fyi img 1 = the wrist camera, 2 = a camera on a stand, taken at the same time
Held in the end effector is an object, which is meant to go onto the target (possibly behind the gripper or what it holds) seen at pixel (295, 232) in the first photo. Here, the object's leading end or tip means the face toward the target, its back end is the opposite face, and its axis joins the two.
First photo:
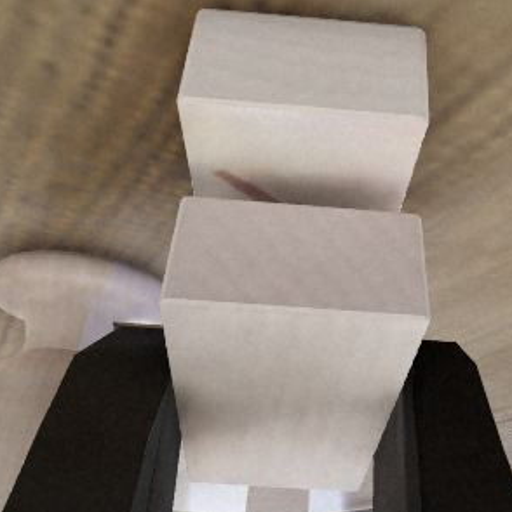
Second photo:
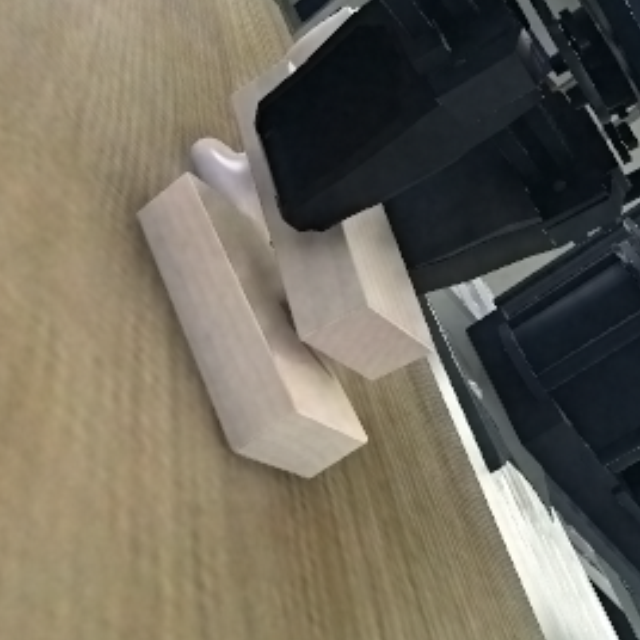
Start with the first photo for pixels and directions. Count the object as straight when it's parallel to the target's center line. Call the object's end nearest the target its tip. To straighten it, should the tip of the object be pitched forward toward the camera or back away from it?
The tip should be pitched forward toward the camera.
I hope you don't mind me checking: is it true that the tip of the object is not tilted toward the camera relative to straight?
Yes
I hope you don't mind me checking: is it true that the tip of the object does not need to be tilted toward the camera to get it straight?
No
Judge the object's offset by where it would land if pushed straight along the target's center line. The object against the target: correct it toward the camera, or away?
toward the camera
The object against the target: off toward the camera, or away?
away
